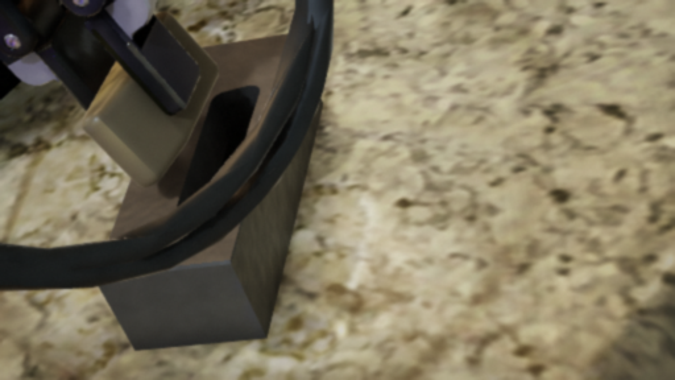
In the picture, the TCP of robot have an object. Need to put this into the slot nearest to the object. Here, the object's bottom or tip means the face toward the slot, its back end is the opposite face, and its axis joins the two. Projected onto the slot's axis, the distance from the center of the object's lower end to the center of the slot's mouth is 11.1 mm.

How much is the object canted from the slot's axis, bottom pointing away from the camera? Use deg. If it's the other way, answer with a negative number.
-15
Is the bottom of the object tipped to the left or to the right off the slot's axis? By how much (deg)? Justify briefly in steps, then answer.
Bottom at (184, 128)
10 mm back along its center line: (163, 104)
If it were straight, that would be at (172, 103)
The difference has a component of 9.5 px to the left
At about 3.44 px/mm, that's 9.5 / 3.44 = 2.8 mm
Its back end leans asin(2.8 / 10) = 16° that way, so its bottom points to the right
=> right, 16°
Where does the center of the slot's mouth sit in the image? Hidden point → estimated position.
(219, 146)
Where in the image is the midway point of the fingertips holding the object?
(161, 107)
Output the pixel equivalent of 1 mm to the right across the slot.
3.3
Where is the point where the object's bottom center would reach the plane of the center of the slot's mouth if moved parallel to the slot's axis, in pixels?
(198, 156)
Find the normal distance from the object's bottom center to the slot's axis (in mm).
7.2 mm
